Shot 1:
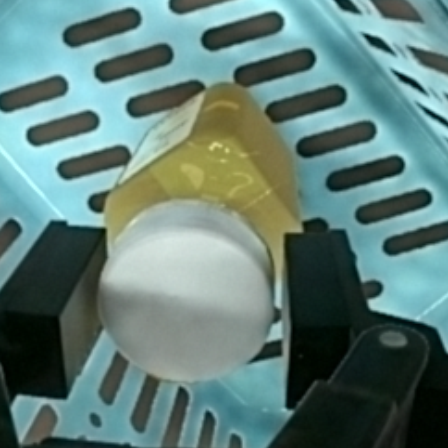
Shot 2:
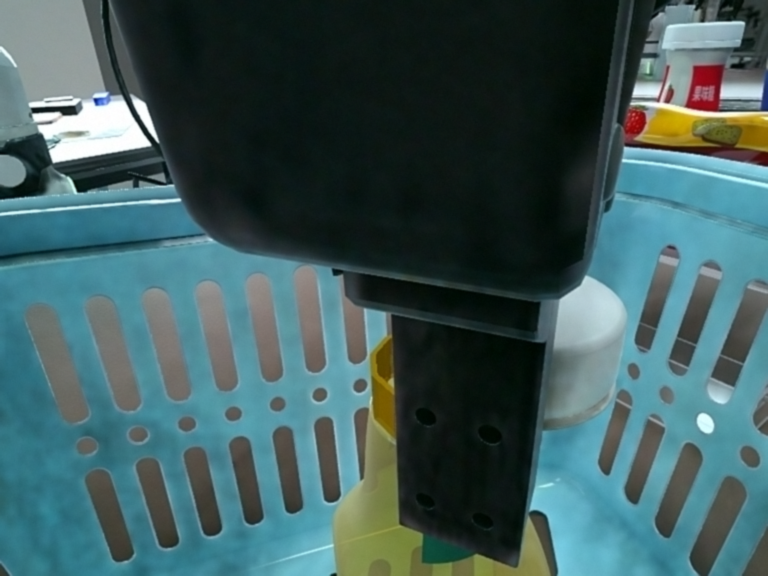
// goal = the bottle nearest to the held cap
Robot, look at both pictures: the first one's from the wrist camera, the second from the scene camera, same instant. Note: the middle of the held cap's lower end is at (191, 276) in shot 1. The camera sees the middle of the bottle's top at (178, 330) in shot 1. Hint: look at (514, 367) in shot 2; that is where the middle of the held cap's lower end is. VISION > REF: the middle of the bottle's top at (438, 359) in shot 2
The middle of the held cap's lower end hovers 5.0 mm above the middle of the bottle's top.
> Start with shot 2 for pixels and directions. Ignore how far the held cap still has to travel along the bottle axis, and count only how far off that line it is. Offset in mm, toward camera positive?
7.9 mm
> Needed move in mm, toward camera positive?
-7.9 mm
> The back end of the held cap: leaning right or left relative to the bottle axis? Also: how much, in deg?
0°
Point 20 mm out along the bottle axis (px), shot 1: (168, 374)
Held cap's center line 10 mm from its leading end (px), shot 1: (187, 295)
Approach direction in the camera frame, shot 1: [0.05, -0.20, 0.98]
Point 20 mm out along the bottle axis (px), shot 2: (440, 283)
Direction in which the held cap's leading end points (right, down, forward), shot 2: [0.04, 0.90, 0.44]
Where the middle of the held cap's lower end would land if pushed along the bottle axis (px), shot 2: (512, 387)
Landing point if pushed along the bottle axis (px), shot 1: (193, 267)
